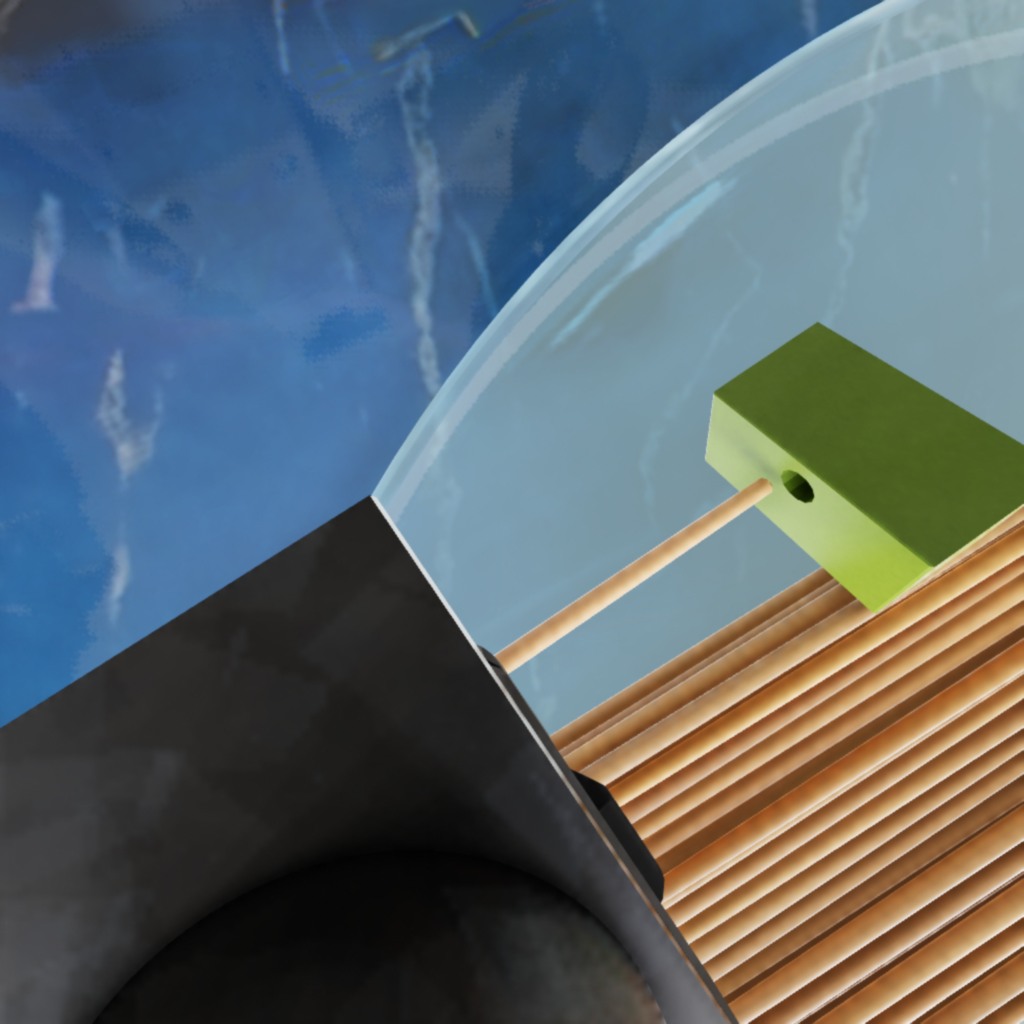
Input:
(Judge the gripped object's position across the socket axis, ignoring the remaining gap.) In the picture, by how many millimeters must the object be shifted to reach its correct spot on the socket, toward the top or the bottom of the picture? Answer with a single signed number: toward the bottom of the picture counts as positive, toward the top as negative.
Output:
+5.3 mm

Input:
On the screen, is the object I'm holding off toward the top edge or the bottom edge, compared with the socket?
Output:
top

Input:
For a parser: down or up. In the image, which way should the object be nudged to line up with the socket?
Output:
down

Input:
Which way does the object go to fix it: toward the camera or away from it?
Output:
Toward the camera, 5.1 mm.
